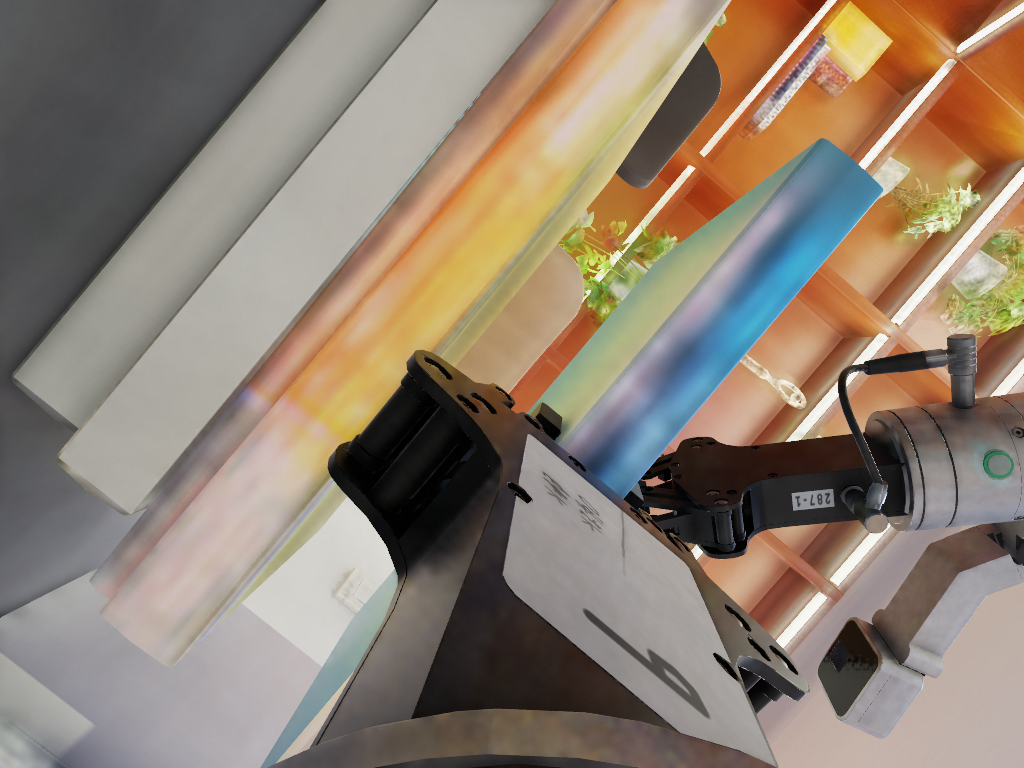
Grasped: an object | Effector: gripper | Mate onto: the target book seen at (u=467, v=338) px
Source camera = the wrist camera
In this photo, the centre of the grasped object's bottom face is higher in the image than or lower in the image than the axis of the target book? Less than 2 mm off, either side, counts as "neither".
lower
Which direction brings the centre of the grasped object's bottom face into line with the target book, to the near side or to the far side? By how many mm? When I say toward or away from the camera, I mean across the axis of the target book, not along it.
Can't tell exactly from this view: probably between 20.0 mm to the near side and 1.0 mm to the near side. I'd look again from closer, or from another side.
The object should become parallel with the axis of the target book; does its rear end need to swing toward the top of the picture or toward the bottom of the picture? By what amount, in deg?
1° up
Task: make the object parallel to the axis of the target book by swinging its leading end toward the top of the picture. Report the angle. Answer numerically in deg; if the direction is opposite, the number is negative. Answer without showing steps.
-1
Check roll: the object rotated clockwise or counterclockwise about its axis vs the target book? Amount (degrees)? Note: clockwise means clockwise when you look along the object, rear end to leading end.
3° counterclockwise
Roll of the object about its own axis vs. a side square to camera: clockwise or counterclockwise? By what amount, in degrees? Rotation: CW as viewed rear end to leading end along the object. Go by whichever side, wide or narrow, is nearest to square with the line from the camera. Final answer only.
5° counterclockwise
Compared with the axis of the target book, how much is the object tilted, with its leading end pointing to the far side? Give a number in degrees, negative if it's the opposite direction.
+1
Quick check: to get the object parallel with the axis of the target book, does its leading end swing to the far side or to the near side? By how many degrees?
1° to the near side
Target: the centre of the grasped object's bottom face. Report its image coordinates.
[505, 461]
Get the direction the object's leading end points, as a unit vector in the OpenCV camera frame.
[-0.76, -0.65, -0.02]
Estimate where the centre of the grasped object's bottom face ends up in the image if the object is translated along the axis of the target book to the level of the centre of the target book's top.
[422, 394]
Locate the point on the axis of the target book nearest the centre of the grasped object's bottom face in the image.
[552, 408]
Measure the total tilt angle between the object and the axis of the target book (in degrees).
2
